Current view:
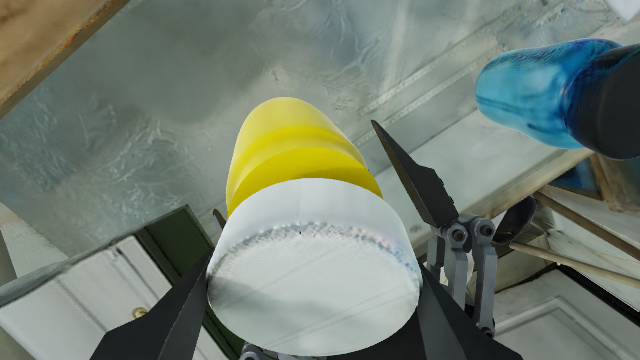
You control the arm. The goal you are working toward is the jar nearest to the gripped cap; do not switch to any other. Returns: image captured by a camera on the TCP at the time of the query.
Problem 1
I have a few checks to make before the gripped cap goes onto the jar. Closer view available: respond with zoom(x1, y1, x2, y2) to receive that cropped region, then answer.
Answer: zoom(140, 70, 430, 360)
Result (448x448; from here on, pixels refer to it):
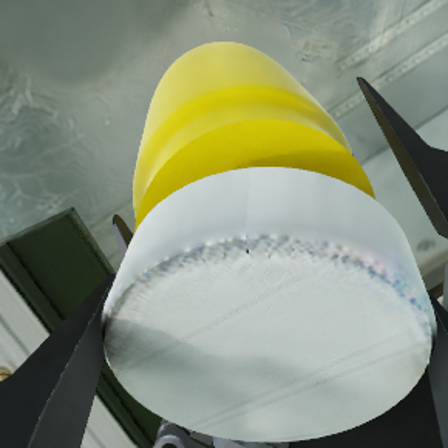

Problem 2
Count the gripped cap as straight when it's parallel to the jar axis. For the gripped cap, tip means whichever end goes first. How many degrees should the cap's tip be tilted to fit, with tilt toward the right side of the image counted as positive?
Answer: -13°

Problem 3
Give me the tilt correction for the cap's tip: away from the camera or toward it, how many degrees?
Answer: Away from the camera, 12°

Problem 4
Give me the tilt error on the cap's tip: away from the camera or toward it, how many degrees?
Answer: Toward the camera, 12°

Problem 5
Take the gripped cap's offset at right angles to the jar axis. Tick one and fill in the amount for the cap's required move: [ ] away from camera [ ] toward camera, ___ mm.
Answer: Toward camera, 4 mm

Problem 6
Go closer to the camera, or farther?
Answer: Closer.
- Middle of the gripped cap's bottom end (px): (270, 284)
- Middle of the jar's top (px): (261, 238)
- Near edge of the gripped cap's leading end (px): (227, 170)
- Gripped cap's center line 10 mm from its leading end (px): (269, 324)
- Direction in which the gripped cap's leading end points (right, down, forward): [0.00, -0.57, 0.82]
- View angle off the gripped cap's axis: 47 deg
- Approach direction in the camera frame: [-0.17, -0.34, 0.93]
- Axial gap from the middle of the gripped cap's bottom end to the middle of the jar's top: 11 mm
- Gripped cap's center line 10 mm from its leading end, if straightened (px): (278, 313)
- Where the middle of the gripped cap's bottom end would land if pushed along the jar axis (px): (262, 256)
